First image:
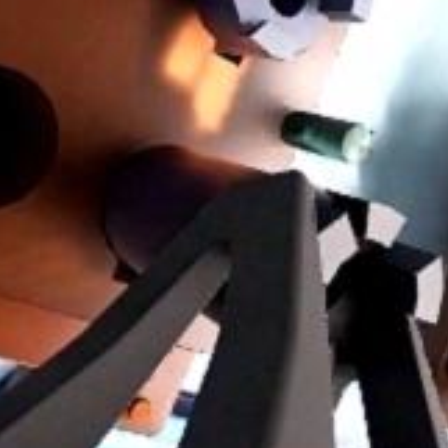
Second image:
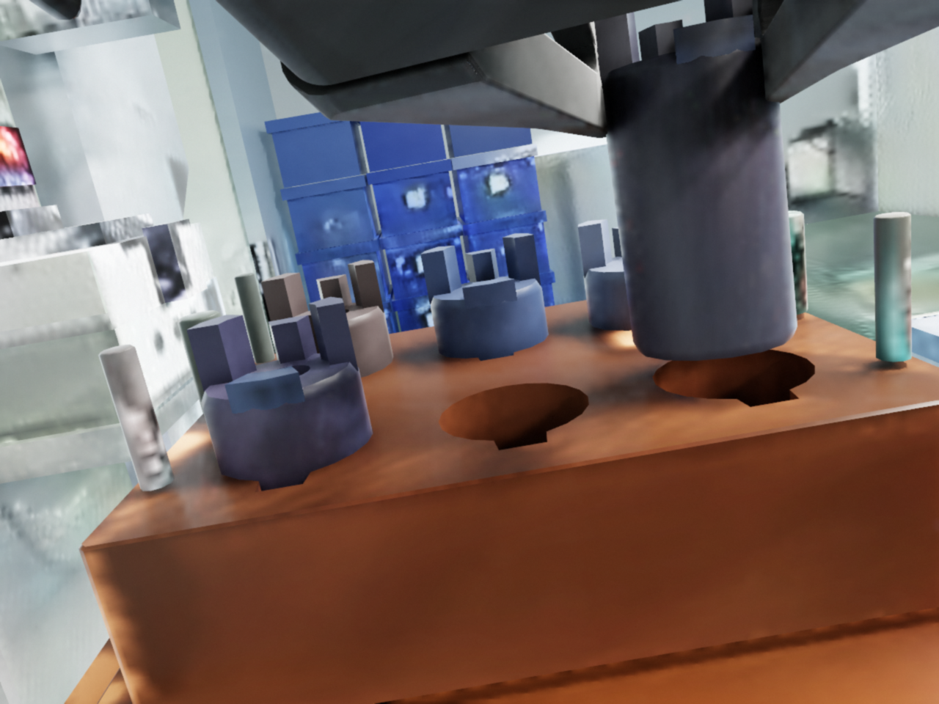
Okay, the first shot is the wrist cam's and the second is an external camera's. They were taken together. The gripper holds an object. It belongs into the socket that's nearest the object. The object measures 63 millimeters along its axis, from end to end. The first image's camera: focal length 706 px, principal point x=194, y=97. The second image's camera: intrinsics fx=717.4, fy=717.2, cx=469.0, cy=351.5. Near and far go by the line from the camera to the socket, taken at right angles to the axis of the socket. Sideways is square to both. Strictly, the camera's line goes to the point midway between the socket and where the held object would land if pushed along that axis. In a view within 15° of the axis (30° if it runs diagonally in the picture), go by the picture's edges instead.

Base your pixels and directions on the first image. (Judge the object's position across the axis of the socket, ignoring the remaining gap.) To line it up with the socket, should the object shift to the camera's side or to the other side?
the other side
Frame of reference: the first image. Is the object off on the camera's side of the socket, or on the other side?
the camera's side
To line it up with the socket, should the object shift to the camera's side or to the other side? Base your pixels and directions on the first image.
the other side
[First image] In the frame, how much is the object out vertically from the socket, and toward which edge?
2.1 mm, toward the top edge
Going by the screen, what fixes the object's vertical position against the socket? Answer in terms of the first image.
Bring it lower
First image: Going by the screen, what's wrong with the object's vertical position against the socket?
It's high
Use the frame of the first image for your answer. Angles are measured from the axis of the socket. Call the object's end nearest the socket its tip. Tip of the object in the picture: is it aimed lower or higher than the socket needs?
lower
